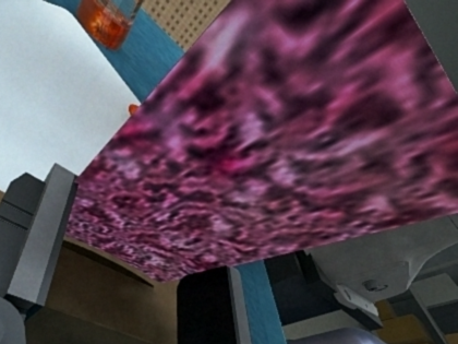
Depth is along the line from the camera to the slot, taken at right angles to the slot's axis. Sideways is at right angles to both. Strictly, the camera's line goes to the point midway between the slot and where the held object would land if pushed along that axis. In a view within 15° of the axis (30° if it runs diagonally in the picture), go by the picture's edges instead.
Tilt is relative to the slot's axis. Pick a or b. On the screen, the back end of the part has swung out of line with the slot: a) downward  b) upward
a
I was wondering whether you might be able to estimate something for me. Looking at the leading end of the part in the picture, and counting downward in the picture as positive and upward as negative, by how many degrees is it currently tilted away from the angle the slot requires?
-8°
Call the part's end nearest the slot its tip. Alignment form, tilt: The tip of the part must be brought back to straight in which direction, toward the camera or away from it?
The tip must be brought back 15° toward the camera.
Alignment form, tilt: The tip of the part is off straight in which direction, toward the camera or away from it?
The tip is off straight by 15° away from the camera.
